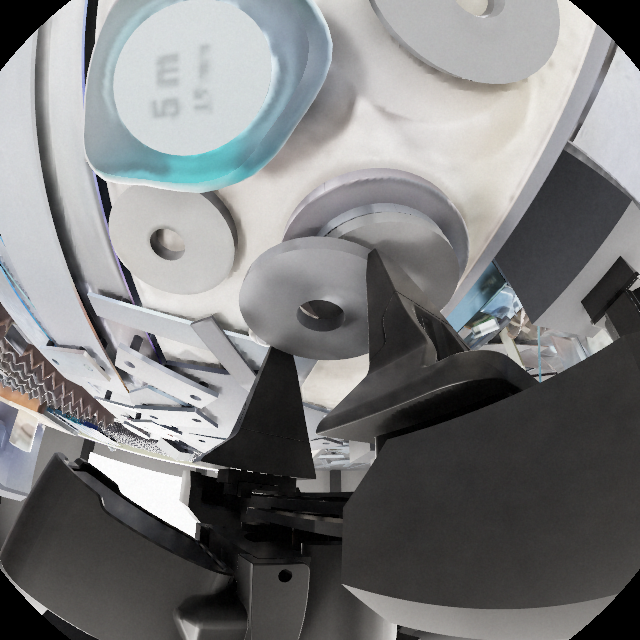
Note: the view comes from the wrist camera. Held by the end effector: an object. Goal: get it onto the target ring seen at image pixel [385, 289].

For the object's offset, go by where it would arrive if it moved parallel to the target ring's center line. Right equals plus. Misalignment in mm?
-29.9 mm
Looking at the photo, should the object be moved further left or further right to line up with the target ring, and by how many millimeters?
Further right, 29.9 mm
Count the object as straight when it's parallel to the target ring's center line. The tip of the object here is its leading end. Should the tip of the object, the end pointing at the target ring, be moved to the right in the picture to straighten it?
No
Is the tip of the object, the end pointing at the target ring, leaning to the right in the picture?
Yes
